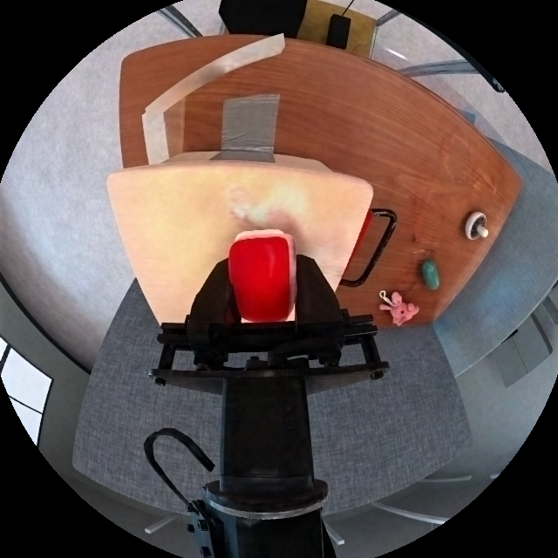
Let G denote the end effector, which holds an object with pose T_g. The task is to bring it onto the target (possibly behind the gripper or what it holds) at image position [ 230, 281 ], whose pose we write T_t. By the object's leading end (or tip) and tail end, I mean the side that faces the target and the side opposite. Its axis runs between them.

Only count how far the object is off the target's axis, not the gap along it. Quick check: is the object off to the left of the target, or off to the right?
It's off to the right.
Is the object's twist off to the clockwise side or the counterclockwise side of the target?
counterclockwise
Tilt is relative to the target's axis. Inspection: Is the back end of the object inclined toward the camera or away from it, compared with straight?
The back end is inclined 5.2° toward the camera.
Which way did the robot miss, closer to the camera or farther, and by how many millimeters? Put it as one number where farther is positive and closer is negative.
-23 mm
